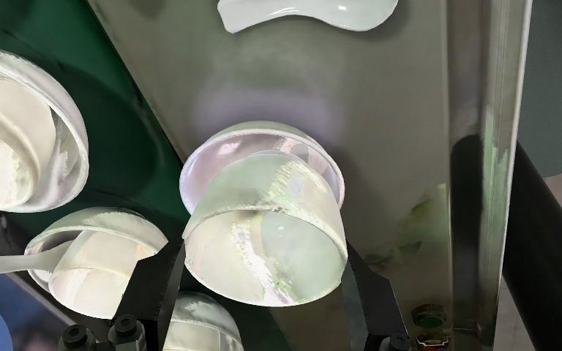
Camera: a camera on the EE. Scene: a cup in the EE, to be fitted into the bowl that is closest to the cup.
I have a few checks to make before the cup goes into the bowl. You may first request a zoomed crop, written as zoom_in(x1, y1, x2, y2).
zoom_in(150, 10, 450, 310)
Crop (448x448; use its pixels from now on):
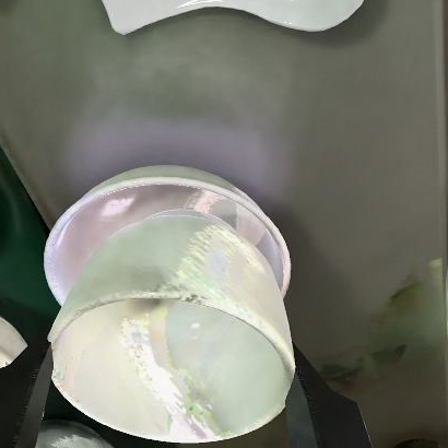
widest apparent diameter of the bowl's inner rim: 233 px
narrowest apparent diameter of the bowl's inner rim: 164 px

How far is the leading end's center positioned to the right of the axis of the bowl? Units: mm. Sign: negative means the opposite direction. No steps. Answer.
+6

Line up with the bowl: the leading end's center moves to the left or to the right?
left
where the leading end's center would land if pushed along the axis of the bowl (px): (187, 247)
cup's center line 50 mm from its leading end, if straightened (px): (181, 378)
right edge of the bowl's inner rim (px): (283, 284)
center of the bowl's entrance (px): (167, 278)
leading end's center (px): (186, 255)
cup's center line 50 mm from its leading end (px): (168, 378)

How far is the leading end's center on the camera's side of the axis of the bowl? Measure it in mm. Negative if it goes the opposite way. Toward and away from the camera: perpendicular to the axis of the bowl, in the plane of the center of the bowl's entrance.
+15

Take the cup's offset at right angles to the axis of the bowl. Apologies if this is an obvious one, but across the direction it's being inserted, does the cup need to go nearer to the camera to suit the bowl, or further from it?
further

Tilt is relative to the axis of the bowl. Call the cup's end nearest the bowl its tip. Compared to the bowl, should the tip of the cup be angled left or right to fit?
Left.

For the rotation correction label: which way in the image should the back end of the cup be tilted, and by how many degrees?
Right, 4°
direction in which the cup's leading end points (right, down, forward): [0.09, -0.68, 0.73]
